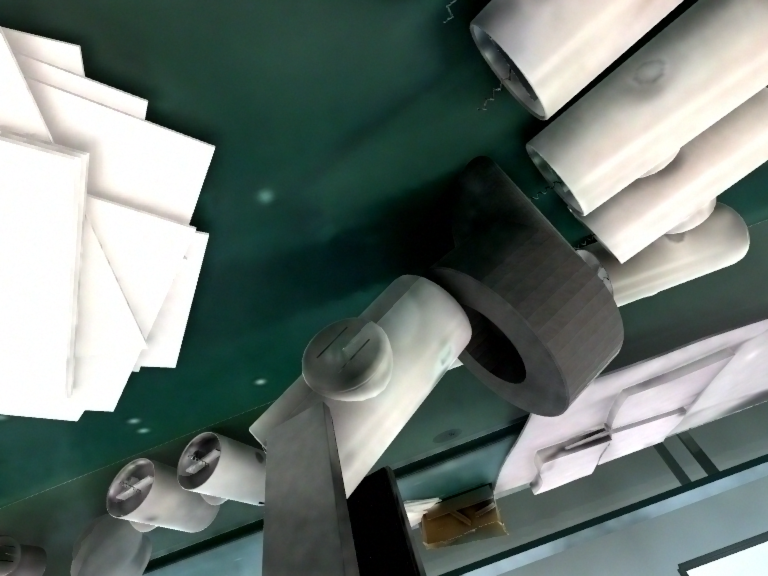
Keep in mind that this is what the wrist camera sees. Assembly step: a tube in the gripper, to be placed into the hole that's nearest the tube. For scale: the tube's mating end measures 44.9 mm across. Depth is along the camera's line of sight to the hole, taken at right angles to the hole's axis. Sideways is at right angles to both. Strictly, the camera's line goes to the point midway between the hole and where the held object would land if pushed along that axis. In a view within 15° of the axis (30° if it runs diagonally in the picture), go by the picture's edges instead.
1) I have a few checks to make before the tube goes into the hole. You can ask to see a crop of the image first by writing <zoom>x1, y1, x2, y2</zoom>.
<zoom>160, 140, 570, 550</zoom>
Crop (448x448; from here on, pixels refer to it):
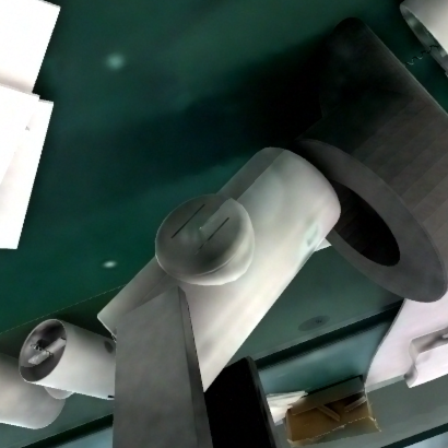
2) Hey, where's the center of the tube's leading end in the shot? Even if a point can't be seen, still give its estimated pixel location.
(298, 183)
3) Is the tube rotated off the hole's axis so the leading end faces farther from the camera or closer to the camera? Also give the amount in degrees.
Farther, 7°
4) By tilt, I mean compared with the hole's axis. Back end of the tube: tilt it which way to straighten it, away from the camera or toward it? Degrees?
Away from the camera, 7°
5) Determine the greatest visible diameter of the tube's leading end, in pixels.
101 px
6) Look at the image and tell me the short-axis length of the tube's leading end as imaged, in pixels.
46 px
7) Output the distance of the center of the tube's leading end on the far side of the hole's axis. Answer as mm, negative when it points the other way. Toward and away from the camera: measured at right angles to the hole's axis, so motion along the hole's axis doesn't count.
5.5
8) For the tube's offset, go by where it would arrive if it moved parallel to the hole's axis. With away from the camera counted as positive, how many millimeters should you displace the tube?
-5.5 mm
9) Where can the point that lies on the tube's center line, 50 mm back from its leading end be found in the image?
(222, 270)
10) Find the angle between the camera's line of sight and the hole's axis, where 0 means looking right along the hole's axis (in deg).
68°
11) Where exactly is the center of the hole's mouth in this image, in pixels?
(353, 222)
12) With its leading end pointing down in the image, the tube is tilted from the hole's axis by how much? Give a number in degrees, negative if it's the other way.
-8
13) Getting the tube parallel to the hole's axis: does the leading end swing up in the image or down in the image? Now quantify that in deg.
Down, 8°
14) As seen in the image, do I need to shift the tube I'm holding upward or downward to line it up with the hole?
downward
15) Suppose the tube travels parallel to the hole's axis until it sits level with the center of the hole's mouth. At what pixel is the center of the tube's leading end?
(306, 177)
